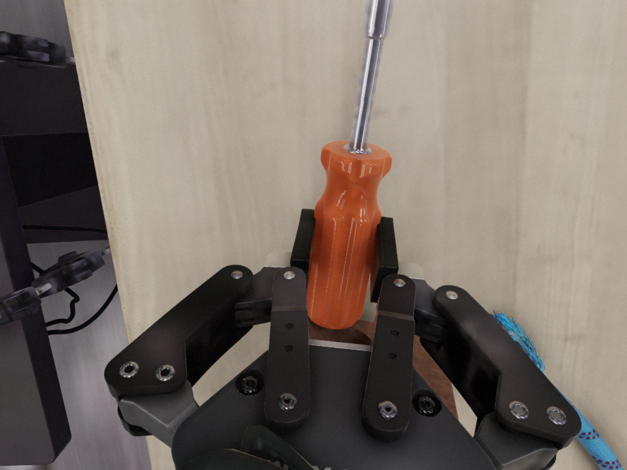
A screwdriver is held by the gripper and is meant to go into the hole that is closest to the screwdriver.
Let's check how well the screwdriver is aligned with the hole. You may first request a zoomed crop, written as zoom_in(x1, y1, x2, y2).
zoom_in(170, 80, 560, 470)
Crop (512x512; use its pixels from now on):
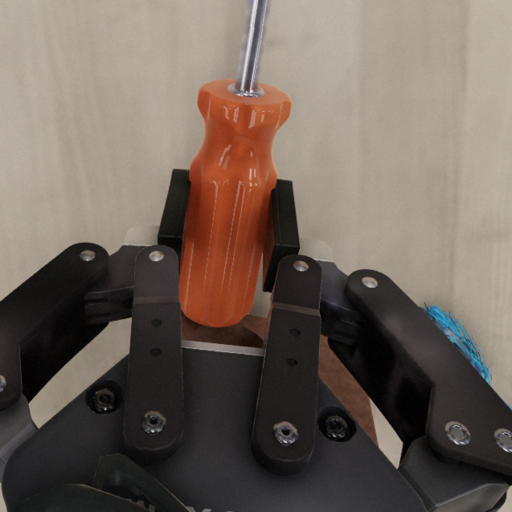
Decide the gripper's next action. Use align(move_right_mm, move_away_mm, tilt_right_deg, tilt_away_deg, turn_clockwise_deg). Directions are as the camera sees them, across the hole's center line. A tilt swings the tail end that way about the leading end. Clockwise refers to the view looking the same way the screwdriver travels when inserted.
align(11.9, -17.0, 7, -6, 0)
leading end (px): (212, 308)
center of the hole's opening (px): (229, 359)
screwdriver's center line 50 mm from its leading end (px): (230, 192)
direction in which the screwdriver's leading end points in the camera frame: [-0.10, 0.88, 0.46]
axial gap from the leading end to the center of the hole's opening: 3.9 mm
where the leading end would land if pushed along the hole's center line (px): (210, 315)
